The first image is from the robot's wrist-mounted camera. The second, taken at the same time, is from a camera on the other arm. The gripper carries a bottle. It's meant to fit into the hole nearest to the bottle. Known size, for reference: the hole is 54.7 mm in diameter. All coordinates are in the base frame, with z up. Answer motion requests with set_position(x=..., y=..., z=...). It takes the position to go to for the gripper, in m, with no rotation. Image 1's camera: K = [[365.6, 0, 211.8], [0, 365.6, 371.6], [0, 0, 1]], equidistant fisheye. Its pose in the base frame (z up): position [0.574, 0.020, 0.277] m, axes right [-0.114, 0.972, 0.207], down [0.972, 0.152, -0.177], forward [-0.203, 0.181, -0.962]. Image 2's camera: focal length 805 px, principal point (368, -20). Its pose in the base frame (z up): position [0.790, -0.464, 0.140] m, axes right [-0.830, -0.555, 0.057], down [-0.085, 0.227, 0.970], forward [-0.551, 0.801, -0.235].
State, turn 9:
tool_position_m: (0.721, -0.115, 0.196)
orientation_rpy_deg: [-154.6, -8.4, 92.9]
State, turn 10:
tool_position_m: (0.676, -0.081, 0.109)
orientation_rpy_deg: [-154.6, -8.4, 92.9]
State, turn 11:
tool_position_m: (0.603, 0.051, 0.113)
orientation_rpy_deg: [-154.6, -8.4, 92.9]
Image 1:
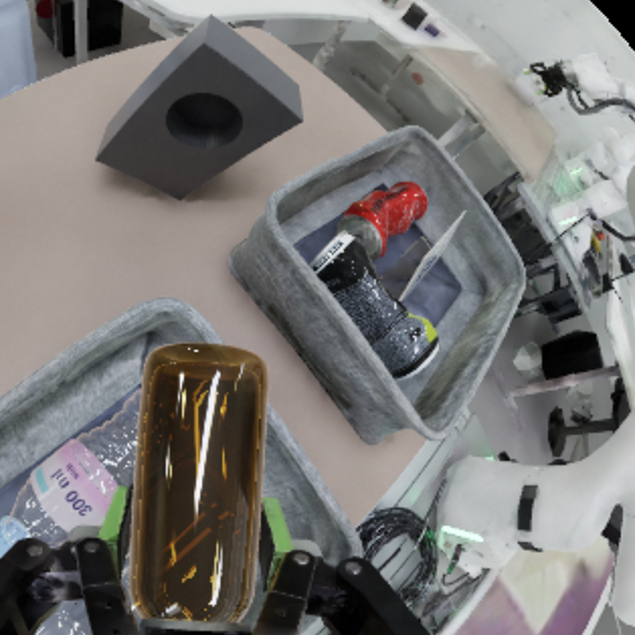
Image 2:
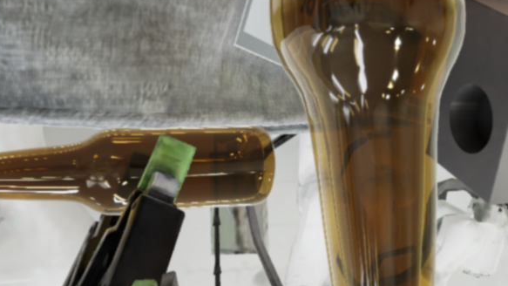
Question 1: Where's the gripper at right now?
(0.603, 0.051, 0.113)
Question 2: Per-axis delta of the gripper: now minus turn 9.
(-0.118, 0.166, -0.083)
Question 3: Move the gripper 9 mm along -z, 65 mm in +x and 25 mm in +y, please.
set_position(x=0.668, y=0.076, z=0.104)
